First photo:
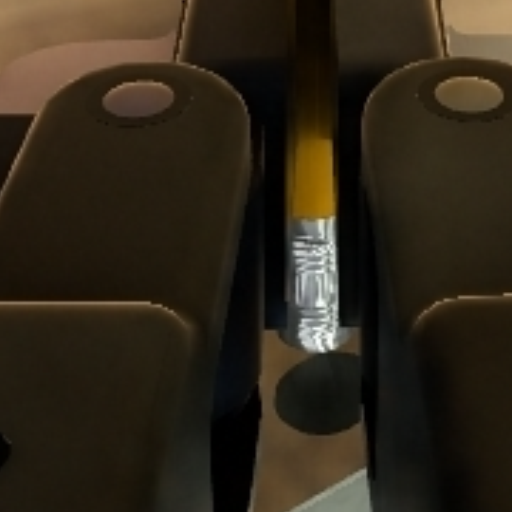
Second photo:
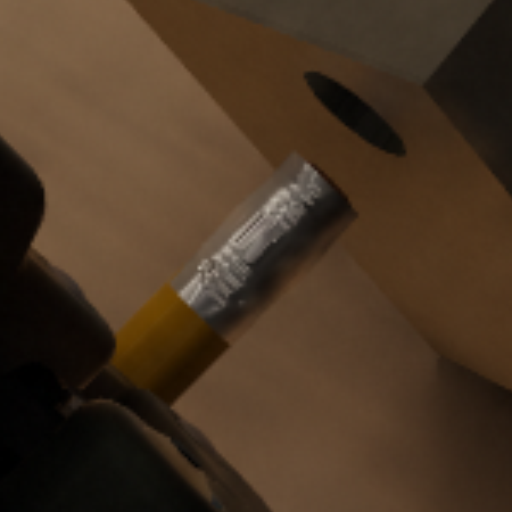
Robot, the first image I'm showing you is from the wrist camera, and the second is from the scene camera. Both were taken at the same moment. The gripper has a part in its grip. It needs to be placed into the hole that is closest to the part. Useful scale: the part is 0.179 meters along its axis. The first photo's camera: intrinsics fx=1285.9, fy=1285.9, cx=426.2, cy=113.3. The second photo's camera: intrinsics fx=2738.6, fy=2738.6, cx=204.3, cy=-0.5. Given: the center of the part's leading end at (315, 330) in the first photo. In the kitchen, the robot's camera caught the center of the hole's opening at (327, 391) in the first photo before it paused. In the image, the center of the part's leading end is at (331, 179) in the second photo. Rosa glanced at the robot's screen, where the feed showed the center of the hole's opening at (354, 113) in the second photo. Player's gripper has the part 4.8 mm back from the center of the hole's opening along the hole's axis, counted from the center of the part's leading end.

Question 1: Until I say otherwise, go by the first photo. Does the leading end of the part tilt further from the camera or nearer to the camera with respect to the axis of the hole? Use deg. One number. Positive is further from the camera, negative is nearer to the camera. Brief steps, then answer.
If it were straight, the part would be seen about 44° from end-on
It's seen about 51° from end-on
Its back end leans 51 - 44 = 7° further from the camera, so its leading end points nearer to the camera
=> -7
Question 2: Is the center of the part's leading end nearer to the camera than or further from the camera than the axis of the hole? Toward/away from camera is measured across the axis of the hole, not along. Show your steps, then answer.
The first photo: leading end at (315, 330), hole at (327, 391)
The second photo: leading end at (331, 179), hole at (354, 113)
Let g be the gap along the axis, d the offset away from the first photo's camera, and s the offset to the right in the first photo
s ≈ 0.4 mm
In the first photo it looks 6.0 mm out along the axis: 0.66 g + 0.75 d = 6.0
In the second photo it looks 5.4 mm out along the axis: 0.97 g + 0.19 d + 0.14 s = 5.4
Solving: g = 4.8 mm, d = 3.8 mm
=> further
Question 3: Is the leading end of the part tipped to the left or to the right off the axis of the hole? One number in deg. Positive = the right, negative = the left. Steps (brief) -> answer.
Leading end at (315, 330)
20 mm back along its center line: (311, 156)
If it were straight, that would be at (274, 177)
The difference has a component of 42.6 px to the right
At about 11.18 px/mm, that's 42.6 / 11.18 = 3.8 mm
Its back end leans asin(3.8 / 20) = 11° that way, so its leading end points to the left
=> -11
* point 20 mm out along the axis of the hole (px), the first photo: (287, 245)
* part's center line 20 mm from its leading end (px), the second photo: (161, 350)
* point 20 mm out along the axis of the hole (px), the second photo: (201, 298)
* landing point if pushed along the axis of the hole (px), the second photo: (366, 136)
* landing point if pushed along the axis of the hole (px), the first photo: (323, 362)
